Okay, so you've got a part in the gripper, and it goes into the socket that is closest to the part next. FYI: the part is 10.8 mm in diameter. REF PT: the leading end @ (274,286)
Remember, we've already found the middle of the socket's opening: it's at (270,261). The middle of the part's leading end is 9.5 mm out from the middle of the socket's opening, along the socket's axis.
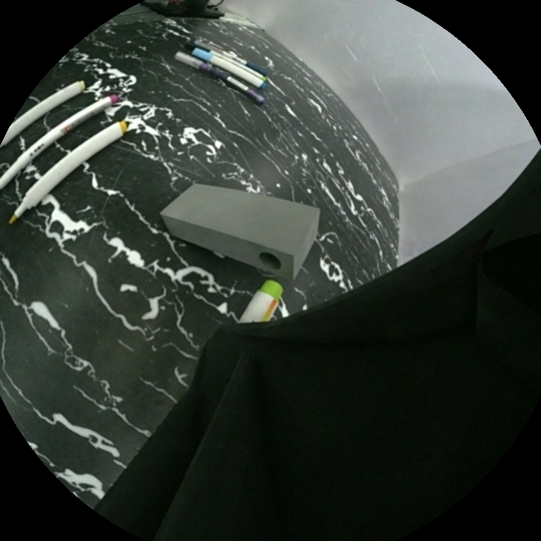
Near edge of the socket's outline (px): (273,254)
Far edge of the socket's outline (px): (267,266)
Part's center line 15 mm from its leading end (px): (258,313)
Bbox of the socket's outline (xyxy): [259, 252, 281, 269]
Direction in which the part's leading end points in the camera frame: [0.45, -0.74, 0.50]
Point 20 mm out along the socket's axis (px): (248,294)
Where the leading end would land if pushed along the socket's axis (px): (283,270)
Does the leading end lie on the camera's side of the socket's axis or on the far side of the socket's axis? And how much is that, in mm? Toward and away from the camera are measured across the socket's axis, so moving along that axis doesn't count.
Far side, 1.3 mm
